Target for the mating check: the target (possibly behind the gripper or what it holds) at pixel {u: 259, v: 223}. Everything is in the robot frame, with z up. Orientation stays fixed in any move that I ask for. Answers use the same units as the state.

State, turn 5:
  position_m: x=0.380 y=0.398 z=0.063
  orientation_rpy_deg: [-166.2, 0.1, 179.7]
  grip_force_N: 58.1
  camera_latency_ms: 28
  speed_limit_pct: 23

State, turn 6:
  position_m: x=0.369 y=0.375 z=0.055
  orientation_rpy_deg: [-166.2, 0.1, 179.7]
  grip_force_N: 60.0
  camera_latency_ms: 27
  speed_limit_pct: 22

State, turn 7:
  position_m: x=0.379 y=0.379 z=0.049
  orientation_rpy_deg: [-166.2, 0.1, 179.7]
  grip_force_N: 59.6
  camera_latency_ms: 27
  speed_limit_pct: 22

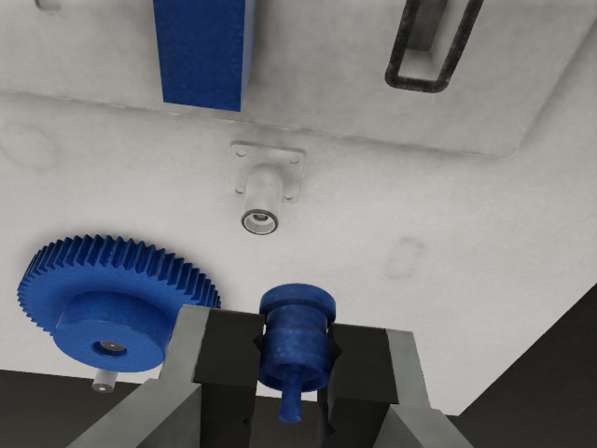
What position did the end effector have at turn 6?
x=0.369 y=0.375 z=0.055
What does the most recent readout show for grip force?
59.6 N
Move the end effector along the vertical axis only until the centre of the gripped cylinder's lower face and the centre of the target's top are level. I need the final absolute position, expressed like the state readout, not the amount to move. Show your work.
Now at x=0.379 y=0.379 z=0.049
Move by x=0.000 y=0.000 z=-0.021
x: 0.379 + 0.000 = 0.379
y: 0.379 + 0.000 = 0.379
z: 0.049 - 0.021 = 0.028
=> x=0.379 y=0.379 z=0.028
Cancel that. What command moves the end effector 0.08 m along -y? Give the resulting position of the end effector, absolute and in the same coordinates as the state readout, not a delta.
x=0.379 y=0.299 z=0.049
